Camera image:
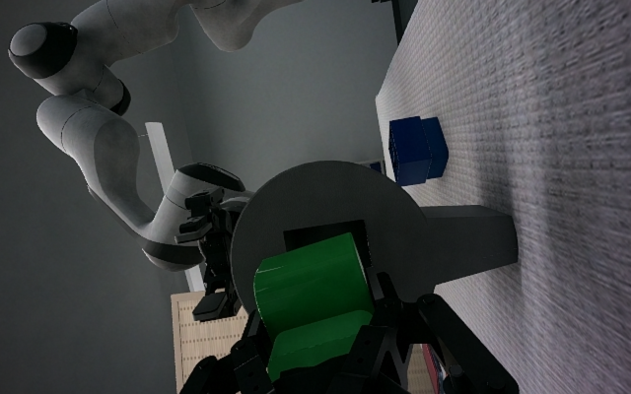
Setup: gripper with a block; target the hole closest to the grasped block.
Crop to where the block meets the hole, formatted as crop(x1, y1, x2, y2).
crop(230, 160, 420, 350)
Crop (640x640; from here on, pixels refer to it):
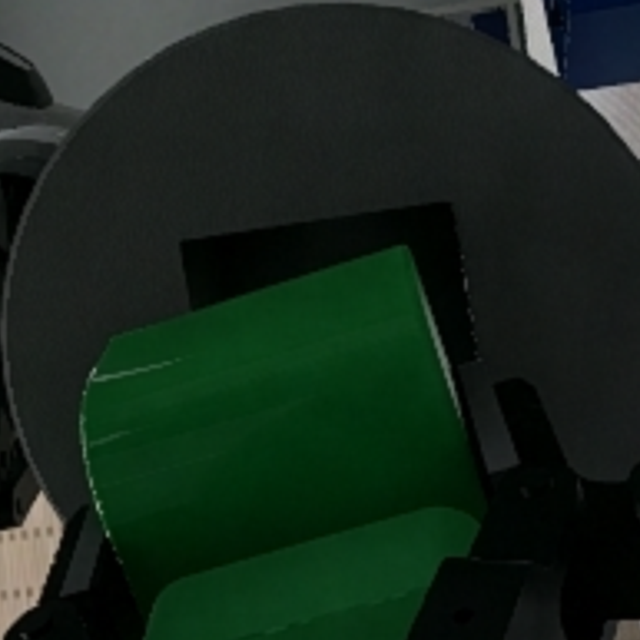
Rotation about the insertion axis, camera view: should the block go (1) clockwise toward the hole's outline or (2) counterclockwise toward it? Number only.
1
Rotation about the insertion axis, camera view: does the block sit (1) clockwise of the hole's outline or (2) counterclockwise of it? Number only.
2
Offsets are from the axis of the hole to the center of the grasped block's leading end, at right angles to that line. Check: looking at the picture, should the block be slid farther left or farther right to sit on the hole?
Farther right
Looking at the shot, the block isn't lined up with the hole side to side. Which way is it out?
Left
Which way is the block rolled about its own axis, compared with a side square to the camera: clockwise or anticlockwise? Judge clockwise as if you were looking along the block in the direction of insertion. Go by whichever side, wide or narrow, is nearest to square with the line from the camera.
Anticlockwise
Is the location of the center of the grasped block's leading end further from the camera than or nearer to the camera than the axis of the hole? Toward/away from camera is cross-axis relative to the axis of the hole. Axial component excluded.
Further
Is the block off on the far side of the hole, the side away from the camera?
Yes
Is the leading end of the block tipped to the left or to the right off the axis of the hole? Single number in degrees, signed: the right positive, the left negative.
-5
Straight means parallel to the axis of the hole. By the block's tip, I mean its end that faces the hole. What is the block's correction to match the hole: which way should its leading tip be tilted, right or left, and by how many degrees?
Right, 5 degrees
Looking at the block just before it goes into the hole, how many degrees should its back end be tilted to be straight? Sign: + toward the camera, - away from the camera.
+2°
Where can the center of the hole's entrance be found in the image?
[335, 355]
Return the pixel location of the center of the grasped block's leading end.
[306, 433]
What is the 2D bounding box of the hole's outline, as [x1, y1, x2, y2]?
[177, 200, 496, 501]
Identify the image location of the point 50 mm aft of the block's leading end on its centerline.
[295, 581]
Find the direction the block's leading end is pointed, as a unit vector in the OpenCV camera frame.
[0.05, -0.17, 0.98]
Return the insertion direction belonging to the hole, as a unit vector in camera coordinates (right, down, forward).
[0.12, -0.11, 0.99]
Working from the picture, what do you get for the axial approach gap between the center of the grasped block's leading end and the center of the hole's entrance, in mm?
33.7 mm
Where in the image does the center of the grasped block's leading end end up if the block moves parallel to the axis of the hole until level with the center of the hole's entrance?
[321, 375]
